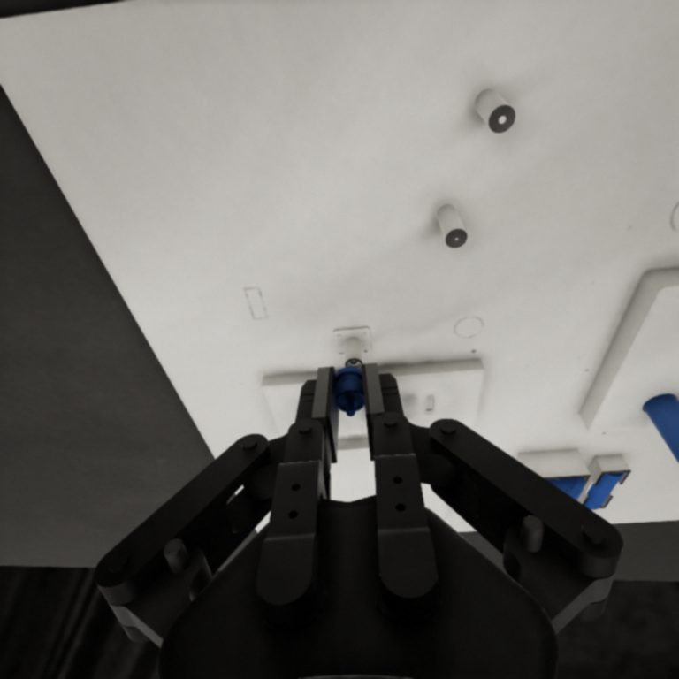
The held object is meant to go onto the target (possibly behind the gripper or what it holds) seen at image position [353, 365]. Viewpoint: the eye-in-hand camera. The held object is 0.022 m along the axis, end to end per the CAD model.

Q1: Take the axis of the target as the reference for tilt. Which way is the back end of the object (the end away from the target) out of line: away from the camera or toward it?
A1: Toward it

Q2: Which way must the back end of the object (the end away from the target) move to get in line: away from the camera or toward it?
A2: Away from the camera

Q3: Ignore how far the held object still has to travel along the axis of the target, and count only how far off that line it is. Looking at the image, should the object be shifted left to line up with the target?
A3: No

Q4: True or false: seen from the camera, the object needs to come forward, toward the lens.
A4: False

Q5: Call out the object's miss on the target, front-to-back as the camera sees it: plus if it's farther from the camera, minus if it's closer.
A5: -3.0 mm
